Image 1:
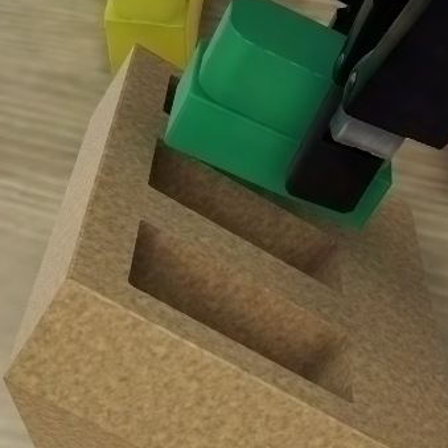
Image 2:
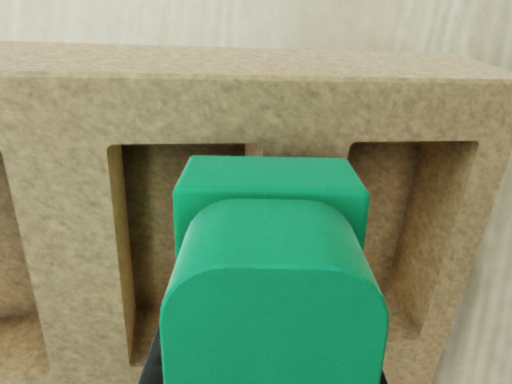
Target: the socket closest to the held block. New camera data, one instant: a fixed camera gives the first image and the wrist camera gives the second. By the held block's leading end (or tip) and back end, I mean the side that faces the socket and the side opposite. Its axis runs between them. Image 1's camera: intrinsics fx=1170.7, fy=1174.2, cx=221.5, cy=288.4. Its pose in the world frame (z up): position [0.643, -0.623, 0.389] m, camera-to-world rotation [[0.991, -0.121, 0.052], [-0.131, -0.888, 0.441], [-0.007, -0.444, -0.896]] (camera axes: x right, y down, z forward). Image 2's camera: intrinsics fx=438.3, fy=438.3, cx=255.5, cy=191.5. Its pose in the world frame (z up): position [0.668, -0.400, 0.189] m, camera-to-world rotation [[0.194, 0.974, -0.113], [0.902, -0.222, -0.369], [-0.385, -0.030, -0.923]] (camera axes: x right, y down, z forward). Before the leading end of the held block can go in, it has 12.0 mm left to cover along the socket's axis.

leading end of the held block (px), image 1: (267, 157)
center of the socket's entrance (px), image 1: (248, 214)
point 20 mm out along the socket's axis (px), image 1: (286, 160)
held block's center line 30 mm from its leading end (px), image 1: (315, 77)
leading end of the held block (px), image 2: (264, 292)
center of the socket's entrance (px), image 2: (189, 267)
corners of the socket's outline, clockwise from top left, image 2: (105, 144), (263, 142), (249, 355), (129, 367)
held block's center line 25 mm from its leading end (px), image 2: (265, 378)
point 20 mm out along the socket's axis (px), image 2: (193, 328)
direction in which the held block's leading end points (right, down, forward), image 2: [0.01, -0.36, 0.93]
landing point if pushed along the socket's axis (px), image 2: (255, 260)
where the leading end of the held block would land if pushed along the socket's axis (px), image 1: (246, 188)
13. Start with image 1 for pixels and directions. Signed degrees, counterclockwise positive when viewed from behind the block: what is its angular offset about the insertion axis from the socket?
+2
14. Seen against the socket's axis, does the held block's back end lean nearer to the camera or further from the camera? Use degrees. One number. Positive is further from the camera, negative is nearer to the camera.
-12
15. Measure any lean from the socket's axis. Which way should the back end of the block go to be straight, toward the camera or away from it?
Away from the camera, by 12°.
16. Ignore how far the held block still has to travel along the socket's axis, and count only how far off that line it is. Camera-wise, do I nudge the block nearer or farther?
nearer
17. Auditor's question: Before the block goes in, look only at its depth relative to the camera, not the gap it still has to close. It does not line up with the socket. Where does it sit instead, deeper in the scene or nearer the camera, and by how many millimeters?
Deeper in the scene, 15 mm
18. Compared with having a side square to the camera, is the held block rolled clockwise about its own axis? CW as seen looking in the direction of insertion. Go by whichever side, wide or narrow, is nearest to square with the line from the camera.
no
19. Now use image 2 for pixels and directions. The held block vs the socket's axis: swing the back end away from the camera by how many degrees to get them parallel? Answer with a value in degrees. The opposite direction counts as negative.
+8
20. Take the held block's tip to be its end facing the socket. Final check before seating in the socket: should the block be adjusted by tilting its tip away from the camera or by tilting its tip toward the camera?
It should be adjusted by tilting its tip 8° toward the camera.
